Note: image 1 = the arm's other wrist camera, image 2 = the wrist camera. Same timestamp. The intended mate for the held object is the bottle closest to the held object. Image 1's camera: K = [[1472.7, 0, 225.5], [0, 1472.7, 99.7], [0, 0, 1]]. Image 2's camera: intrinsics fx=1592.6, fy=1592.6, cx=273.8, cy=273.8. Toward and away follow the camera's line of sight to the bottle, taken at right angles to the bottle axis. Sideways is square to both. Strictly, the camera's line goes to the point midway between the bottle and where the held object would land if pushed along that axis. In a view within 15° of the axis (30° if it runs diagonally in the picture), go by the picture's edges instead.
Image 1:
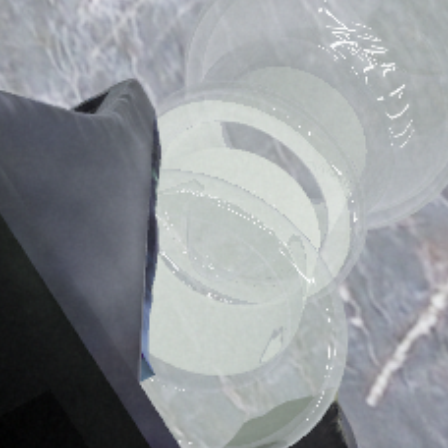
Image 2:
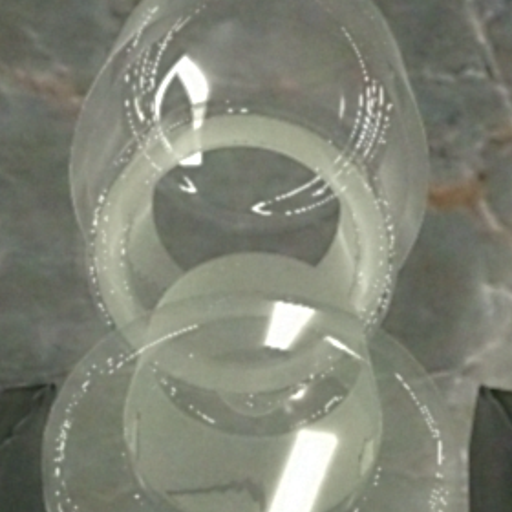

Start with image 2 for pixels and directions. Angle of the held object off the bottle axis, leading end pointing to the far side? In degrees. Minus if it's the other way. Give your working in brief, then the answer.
If it were straight, the held object would be seen about 22° from end-on
It's seen about 32° from end-on
Its rear end leans 32 - 22 = 10° to the far side, so its leading end points to the near side
Final answer: -10

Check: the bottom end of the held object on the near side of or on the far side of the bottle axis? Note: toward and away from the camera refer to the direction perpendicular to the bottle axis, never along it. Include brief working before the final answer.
Image 2: leading end at (255, 348), bottle at (242, 257)
Image 1: leading end at (232, 228), bottle at (238, 205)
Let g be the gap along the axis, d the offset away from image 2's camera, and s the offset to the right in image 2
s ≈ 2.2 mm
In image 2 it looks 9.1 mm out along the axis: 0.32 g + 0.95 d - 0.02 s = 9.1
In image 1 it looks 2.8 mm out along the axis: 0.66 g - 0.64 d - 0.39 s = 2.8
Solving: g = 11.2 mm, d = 5.8 mm
Final answer: far side

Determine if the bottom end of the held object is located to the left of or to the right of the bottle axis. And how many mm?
right, 2.2 mm
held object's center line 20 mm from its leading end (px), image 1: (185, 314)
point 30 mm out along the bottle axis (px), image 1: (135, 338)
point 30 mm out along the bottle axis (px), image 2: (231, 363)
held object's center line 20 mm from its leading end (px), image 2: (251, 463)
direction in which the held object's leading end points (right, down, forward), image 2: [0.01, -0.49, 0.87]
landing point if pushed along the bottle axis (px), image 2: (258, 309)
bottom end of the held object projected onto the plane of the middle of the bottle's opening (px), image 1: (267, 182)

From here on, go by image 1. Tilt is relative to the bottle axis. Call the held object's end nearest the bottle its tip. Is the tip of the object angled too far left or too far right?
Too far left
